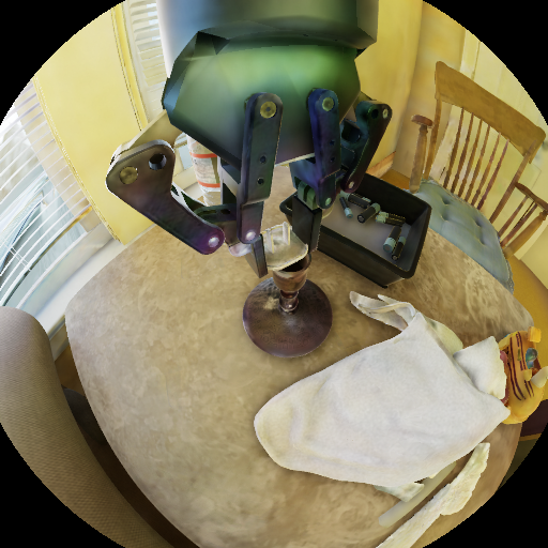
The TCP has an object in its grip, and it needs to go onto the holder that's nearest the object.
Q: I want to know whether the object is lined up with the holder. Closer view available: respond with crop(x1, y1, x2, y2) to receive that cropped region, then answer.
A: crop(210, 180, 340, 310)
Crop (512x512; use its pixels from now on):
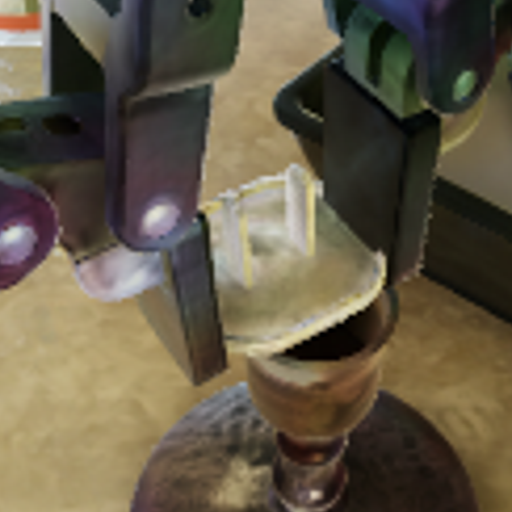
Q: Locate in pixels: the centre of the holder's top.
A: (315,301)
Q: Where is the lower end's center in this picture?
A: (271,264)
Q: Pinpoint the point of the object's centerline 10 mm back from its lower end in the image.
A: (269,225)
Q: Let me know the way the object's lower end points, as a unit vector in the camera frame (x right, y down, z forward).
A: [0.05, 0.56, 0.83]
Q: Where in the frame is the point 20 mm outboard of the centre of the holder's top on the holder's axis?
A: (319,220)
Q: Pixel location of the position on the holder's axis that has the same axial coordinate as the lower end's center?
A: (316,288)
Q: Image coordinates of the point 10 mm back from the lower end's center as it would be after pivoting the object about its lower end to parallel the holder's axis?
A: (270,224)
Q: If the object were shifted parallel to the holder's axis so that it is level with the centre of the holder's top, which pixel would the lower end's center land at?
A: (271,278)
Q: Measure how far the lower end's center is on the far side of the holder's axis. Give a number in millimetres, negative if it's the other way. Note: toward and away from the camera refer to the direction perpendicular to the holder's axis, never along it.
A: 5
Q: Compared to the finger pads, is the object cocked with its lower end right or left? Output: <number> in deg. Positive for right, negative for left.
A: 0
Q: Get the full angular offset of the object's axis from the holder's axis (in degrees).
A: 1
